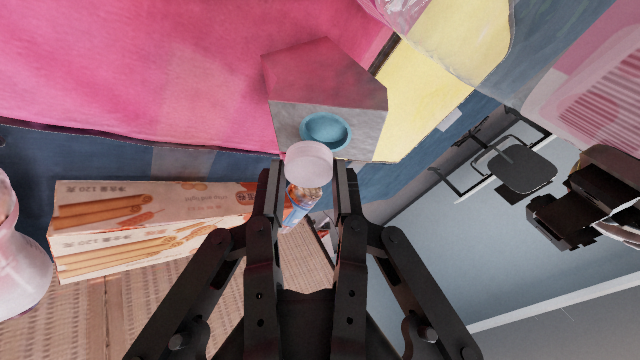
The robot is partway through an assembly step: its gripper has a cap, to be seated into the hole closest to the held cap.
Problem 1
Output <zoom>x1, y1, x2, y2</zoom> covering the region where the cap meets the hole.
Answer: <zoom>230, 80, 350, 200</zoom>
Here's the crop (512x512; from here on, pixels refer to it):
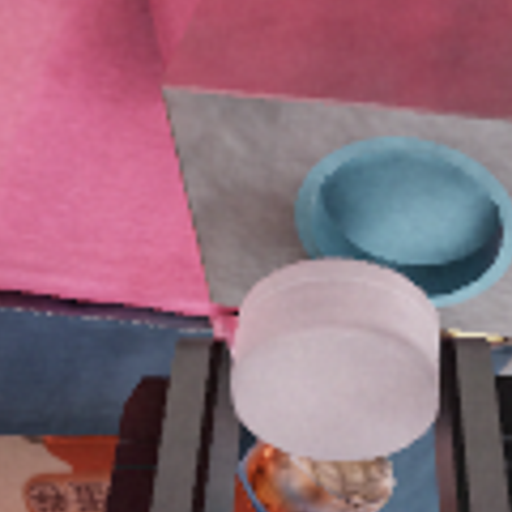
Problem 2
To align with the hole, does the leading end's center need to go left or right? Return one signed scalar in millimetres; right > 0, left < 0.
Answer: +7.4
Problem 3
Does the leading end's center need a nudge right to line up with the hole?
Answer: yes
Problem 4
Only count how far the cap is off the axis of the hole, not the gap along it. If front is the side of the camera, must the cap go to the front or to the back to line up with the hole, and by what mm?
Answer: To the front, 2.7 mm.
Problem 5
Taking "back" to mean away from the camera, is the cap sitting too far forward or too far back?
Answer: too far back
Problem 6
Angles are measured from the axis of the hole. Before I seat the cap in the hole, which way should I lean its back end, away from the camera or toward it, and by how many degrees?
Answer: Away from the camera, by 4 degrees.
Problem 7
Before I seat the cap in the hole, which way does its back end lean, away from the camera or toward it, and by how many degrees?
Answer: Toward the camera, by 4 degrees.
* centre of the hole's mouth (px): (405, 231)
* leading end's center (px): (339, 332)
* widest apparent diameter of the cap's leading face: 202 px
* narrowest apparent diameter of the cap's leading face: 137 px
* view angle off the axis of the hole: 43 degrees
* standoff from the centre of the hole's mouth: 23.3 mm
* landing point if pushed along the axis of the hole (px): (362, 233)
